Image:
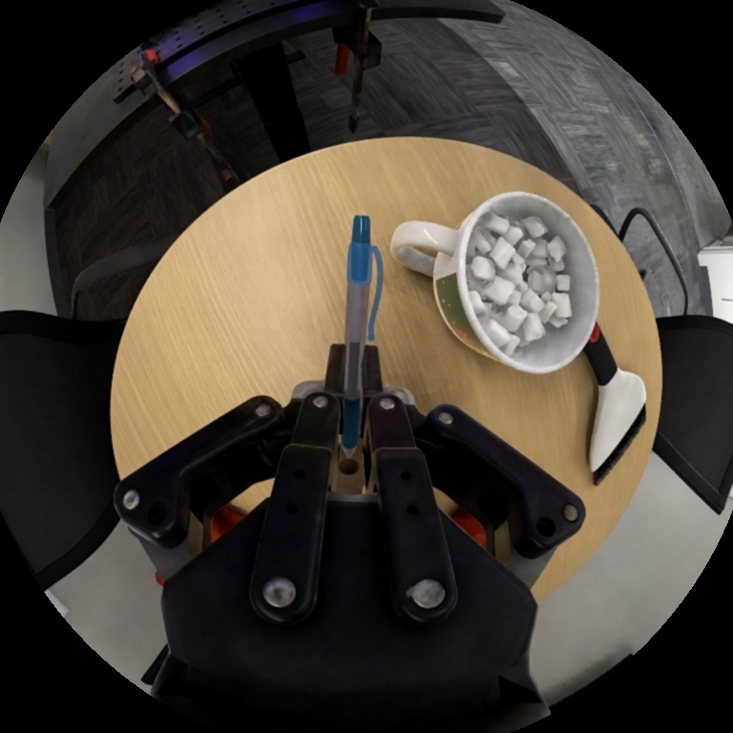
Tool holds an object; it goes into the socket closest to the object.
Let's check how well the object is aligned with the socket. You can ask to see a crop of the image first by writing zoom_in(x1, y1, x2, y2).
zoom_in(290, 400, 390, 500)
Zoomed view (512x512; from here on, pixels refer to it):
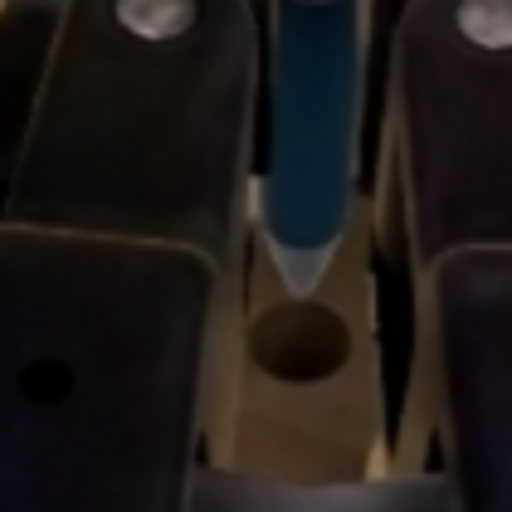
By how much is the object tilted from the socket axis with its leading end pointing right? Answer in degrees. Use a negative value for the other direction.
0
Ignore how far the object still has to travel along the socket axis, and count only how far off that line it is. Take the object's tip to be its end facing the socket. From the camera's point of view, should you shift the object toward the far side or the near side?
The near side
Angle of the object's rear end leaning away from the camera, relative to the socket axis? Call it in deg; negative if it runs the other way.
0
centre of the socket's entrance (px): (299, 341)
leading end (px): (300, 293)
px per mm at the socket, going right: 8.2
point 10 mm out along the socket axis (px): (302, 292)
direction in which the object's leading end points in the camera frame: [-0.08, 0.83, 0.55]
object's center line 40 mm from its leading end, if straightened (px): (314, 63)
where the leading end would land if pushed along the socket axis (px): (299, 297)
